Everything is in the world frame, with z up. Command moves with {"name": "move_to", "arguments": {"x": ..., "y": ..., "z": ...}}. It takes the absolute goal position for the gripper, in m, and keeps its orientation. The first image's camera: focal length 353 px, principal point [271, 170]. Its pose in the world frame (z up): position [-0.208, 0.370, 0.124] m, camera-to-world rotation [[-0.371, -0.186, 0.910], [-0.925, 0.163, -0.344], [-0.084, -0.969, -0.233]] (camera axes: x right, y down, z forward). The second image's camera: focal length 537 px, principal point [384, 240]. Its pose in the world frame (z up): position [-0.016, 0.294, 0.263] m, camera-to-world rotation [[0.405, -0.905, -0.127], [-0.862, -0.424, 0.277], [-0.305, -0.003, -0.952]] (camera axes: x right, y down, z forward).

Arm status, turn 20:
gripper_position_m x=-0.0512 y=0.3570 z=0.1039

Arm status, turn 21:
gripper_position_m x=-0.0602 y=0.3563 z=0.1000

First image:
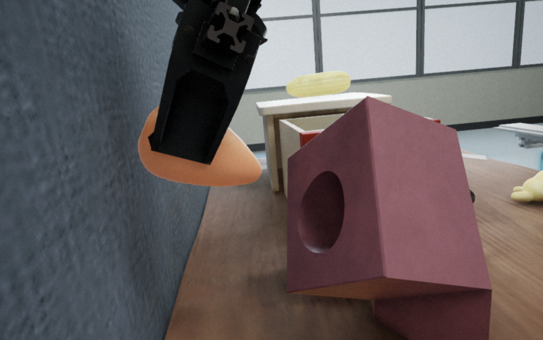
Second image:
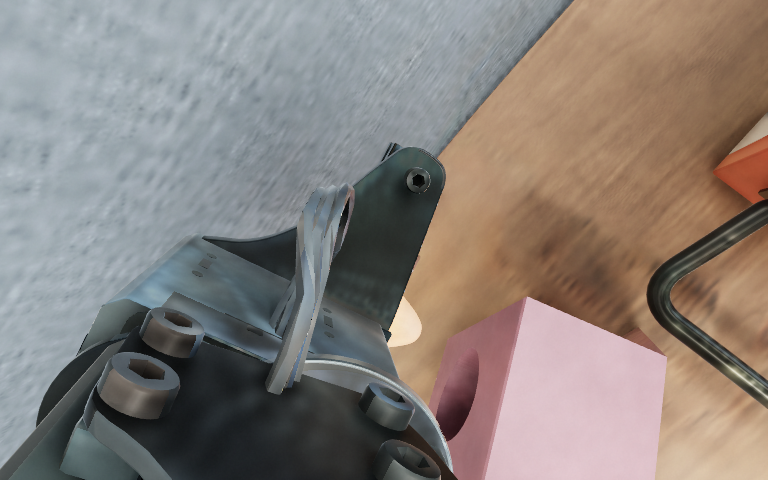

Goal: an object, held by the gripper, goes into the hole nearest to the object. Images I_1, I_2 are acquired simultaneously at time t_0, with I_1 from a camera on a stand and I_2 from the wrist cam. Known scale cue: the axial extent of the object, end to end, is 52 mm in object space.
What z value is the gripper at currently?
0.1000
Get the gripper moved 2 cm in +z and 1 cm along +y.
{"name": "move_to", "arguments": {"x": -0.0602, "y": 0.3663, "z": 0.1200}}
